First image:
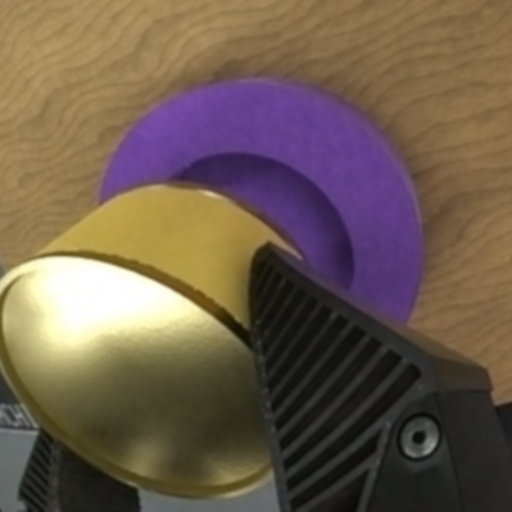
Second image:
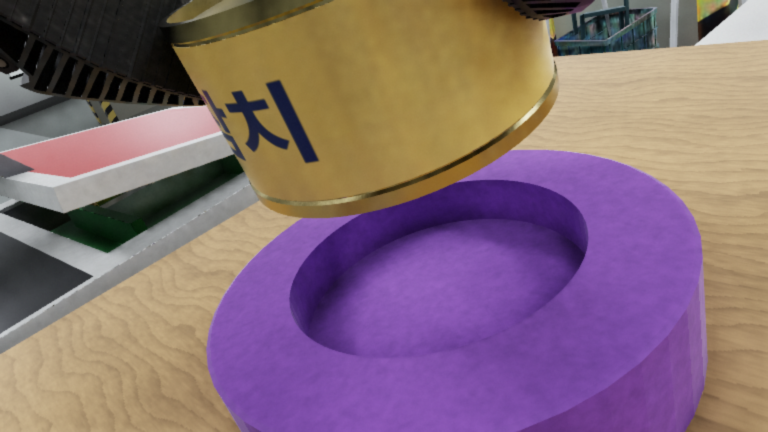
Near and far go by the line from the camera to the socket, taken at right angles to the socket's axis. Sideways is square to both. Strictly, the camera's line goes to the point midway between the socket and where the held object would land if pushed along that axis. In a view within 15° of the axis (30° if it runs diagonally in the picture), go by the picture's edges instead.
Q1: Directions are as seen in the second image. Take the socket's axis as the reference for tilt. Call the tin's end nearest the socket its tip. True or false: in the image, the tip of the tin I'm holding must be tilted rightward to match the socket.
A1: False
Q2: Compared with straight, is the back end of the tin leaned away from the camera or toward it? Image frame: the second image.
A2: Toward the camera
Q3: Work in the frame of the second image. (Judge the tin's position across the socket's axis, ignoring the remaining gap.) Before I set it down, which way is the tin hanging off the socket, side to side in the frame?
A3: Right
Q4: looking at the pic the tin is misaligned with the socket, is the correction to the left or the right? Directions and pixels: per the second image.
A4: to the left
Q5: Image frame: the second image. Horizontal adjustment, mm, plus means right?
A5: -1.6 mm
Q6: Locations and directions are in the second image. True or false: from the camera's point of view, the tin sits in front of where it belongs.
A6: False
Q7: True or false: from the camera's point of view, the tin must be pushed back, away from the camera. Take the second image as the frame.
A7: False
